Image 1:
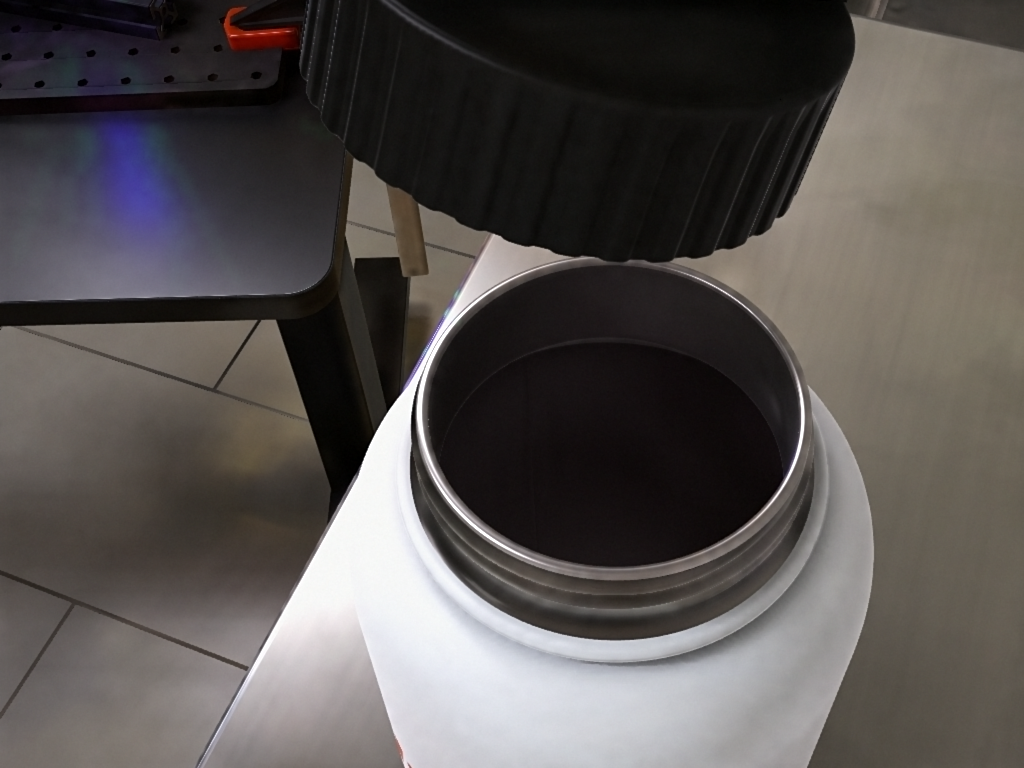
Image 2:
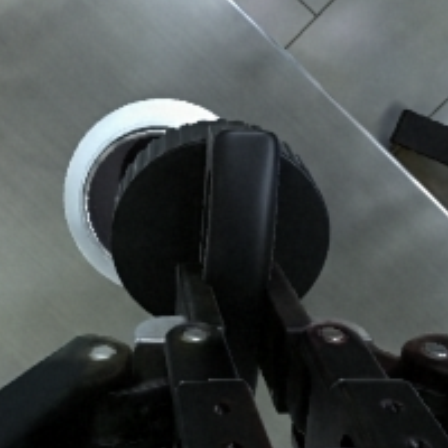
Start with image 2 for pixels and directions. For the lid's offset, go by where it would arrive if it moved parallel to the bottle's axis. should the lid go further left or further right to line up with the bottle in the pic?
further left
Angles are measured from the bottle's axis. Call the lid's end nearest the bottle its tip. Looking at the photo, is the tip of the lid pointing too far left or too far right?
It's pointing too far left.
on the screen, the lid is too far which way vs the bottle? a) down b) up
a
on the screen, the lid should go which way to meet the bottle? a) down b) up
b
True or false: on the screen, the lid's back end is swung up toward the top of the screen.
False
